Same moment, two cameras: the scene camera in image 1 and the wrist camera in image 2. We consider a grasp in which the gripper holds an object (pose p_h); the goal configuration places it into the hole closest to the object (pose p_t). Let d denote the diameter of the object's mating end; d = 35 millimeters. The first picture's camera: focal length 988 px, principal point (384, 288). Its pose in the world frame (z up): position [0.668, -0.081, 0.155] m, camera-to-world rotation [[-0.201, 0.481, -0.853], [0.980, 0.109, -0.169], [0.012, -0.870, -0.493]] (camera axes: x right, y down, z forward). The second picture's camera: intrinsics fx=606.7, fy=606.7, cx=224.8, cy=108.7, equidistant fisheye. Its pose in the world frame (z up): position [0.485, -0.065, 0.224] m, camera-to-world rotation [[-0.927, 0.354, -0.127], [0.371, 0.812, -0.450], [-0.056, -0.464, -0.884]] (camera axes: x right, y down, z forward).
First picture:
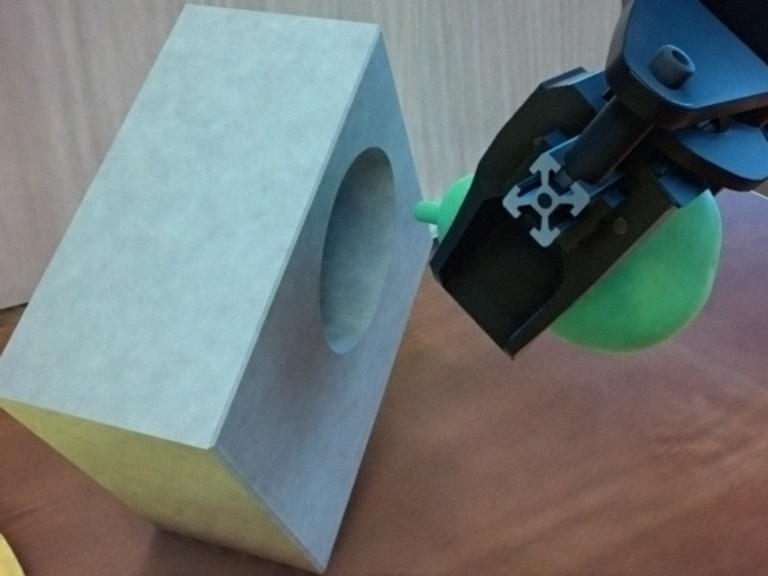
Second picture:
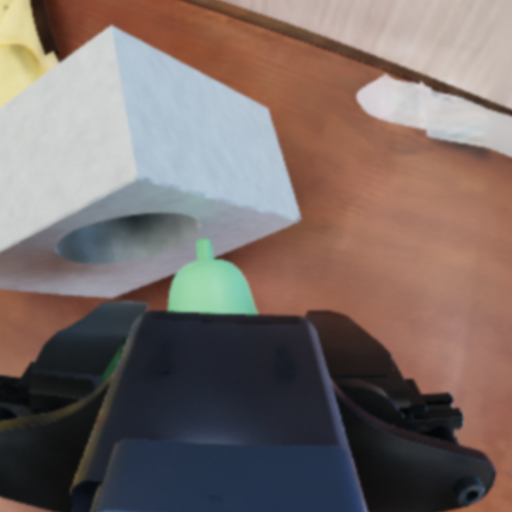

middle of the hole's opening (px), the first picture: (360, 250)
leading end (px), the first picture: (416, 210)
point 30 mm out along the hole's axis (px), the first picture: (512, 277)
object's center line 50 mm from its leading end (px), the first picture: (656, 255)
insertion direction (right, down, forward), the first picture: [-0.94, -0.18, 0.29]
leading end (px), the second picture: (203, 239)
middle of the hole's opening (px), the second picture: (128, 240)
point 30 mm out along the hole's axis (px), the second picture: (149, 347)
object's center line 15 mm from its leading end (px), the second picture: (209, 293)
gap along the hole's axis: 4.7 mm
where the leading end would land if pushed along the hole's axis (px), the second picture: (199, 223)
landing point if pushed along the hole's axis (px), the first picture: (395, 207)
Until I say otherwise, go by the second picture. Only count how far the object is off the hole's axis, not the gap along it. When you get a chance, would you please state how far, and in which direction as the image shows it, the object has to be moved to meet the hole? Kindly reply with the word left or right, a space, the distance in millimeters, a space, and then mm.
left 19.9 mm
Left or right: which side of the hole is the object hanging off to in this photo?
right
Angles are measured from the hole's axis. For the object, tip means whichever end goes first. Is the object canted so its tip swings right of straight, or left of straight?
Right
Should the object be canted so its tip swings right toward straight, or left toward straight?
Left
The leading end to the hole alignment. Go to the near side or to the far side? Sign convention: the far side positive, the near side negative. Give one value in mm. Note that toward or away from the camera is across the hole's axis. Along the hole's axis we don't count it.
+2.3
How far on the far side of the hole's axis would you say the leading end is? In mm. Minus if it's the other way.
-2.3
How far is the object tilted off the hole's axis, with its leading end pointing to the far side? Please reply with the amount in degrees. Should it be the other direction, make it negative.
+1
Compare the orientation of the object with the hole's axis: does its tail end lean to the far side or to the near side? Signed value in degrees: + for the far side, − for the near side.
-1
